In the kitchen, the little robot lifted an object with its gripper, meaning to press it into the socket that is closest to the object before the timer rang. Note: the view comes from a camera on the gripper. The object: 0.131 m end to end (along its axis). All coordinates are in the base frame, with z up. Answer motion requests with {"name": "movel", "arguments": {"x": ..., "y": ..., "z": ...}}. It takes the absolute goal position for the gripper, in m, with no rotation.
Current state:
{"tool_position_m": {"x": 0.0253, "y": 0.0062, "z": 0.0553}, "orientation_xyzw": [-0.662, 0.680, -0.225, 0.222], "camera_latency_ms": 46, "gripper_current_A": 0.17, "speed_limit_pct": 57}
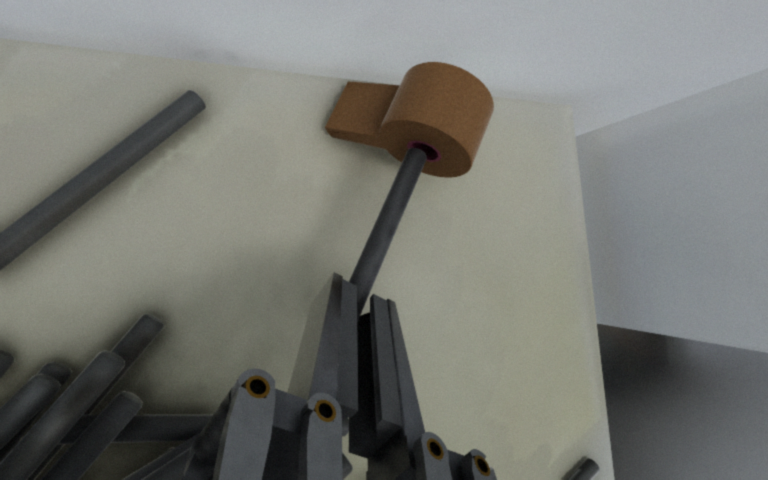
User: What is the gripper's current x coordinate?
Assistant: 0.0253
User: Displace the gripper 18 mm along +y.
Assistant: {"name": "movel", "arguments": {"x": 0.0253, "y": 0.0242, "z": 0.0553}}
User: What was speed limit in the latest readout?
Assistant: 57%
